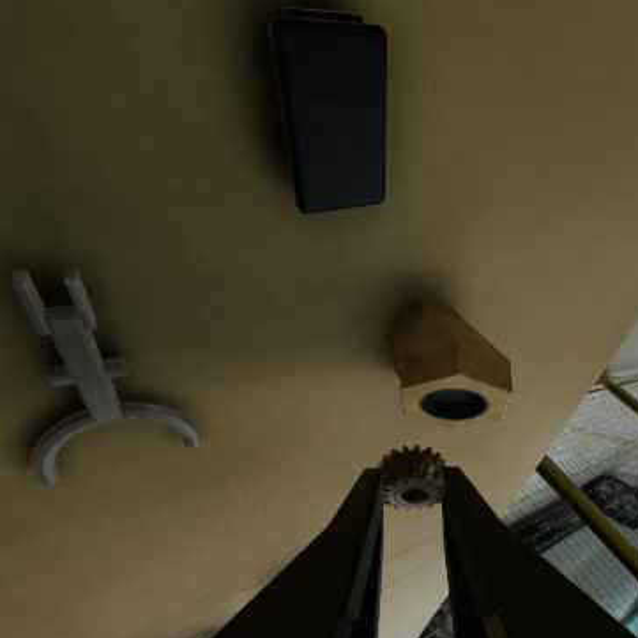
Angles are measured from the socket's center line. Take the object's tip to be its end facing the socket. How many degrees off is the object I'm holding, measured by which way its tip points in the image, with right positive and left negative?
-5.4°

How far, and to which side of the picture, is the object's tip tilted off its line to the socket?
5.4° to the left

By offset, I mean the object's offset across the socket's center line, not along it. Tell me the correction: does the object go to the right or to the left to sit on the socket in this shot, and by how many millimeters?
To the right, 13 millimeters

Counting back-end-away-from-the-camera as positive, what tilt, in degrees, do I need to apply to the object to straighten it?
15.5 degrees

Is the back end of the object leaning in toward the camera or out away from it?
toward

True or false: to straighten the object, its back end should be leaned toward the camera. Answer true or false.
false
